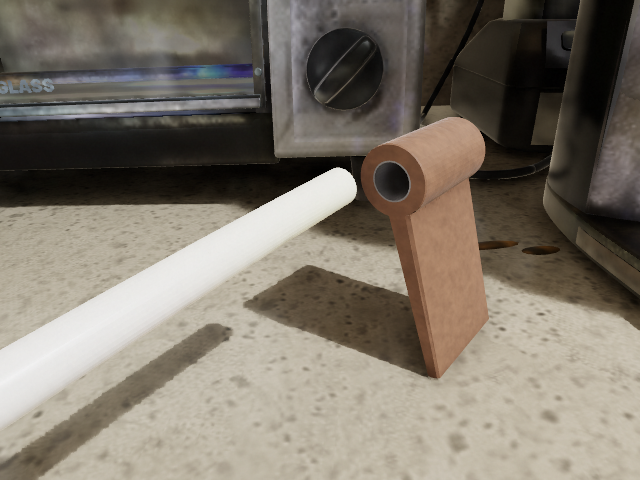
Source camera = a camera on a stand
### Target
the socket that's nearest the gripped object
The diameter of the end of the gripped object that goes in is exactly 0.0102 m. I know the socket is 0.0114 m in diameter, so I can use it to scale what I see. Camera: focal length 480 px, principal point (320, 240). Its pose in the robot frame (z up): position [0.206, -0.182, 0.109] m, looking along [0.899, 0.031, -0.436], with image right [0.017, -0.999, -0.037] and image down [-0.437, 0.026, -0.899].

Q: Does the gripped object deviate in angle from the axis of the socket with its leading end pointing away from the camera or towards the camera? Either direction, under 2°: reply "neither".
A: towards
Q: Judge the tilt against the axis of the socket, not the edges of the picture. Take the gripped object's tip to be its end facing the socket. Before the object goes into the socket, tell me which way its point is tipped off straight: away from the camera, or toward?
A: Toward
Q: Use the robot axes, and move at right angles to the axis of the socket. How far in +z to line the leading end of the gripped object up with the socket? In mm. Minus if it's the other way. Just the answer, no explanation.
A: -2
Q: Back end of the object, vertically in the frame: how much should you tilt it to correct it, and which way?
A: 3.0°, up
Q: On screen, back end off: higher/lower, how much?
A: Lower, 3.0°
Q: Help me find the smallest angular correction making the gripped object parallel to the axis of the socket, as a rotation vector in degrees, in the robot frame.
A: [2, 3, 1]
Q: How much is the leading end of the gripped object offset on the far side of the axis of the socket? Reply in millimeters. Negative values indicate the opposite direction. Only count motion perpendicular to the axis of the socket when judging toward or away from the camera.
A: 4
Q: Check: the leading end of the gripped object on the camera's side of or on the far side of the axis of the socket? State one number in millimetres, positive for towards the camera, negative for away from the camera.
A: -4
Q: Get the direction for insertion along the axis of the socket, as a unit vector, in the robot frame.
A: [0.79, -0.62, 0.00]
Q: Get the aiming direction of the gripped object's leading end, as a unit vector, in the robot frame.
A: [0.78, -0.63, 0.07]
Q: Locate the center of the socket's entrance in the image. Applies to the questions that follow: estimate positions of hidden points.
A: (391, 181)
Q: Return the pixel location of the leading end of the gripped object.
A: (344, 183)
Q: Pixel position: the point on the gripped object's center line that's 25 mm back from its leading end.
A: (281, 219)
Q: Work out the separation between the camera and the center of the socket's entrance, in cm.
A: 13.9 cm
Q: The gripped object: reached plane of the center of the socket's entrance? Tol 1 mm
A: no
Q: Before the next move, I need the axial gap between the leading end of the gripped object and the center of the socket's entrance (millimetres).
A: 14 mm
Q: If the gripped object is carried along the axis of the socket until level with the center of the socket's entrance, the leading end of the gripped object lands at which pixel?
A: (373, 170)
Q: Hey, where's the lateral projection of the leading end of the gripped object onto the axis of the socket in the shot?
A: (363, 196)
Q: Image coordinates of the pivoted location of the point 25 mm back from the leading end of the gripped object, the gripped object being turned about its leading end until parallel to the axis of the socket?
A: (281, 213)
